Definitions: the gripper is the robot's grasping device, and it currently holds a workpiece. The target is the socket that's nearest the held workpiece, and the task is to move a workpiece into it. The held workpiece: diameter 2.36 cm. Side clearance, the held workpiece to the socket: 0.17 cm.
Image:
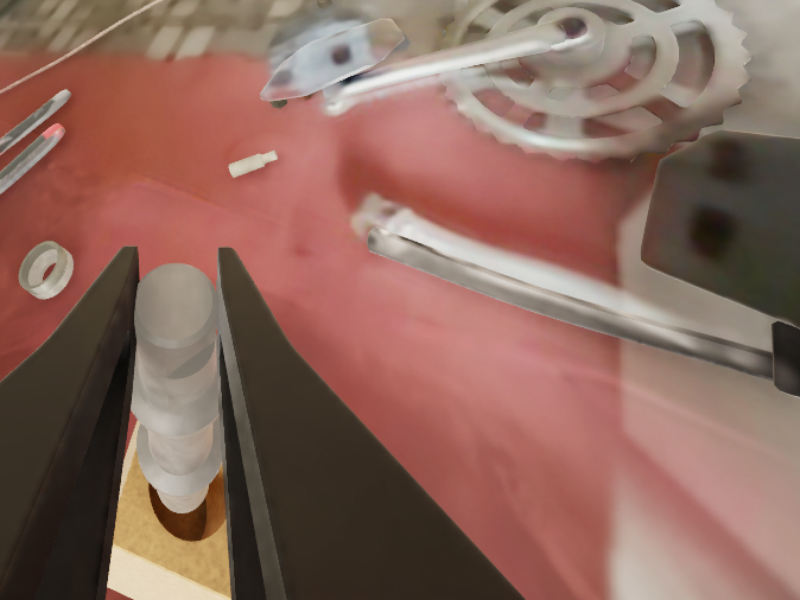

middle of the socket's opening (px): (191, 482)
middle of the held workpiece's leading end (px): (182, 479)
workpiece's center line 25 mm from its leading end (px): (181, 450)
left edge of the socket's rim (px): (148, 479)
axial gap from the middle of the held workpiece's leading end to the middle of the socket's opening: 5.7 mm
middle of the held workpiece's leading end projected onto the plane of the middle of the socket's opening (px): (178, 484)
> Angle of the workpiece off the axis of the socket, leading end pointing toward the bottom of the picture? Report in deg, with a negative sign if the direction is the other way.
2
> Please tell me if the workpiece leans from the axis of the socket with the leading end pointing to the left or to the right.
right
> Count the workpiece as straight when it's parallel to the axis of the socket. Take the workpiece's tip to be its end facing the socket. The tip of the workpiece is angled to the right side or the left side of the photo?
It is angled to the right side.
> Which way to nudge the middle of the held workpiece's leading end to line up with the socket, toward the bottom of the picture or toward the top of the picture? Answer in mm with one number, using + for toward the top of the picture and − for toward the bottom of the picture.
0.7
